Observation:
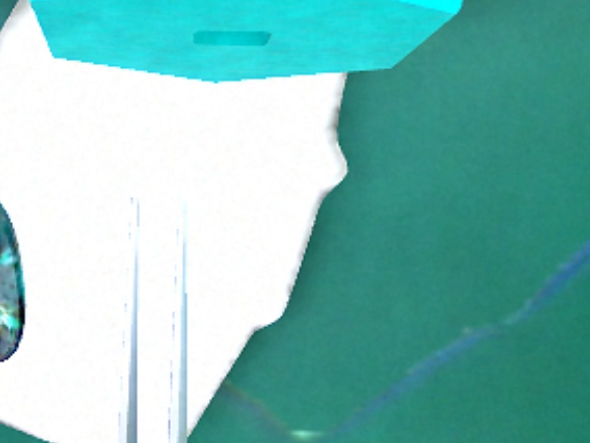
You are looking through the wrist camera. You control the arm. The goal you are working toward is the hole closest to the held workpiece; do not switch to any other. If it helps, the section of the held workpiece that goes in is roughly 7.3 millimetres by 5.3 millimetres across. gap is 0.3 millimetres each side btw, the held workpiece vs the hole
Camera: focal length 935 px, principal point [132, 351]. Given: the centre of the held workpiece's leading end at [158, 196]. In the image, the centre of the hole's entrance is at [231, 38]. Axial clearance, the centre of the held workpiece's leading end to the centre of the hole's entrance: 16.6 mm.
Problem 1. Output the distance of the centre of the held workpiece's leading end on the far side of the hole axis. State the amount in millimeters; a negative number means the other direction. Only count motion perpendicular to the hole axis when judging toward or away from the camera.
0.3

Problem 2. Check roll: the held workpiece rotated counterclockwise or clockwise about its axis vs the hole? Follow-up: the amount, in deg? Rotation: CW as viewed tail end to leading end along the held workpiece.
15° counterclockwise

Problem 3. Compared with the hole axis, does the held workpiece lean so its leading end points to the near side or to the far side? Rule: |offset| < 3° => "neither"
neither

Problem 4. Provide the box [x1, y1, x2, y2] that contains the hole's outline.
[191, 29, 273, 46]

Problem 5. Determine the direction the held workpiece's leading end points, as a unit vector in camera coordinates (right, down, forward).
[0.02, -1.00, -0.07]

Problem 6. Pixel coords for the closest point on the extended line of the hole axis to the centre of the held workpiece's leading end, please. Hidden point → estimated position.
[224, 197]

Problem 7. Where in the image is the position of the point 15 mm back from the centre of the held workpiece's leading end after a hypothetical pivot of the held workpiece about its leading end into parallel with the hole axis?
[153, 335]

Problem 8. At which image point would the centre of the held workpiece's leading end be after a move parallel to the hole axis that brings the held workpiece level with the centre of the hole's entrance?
[163, 37]
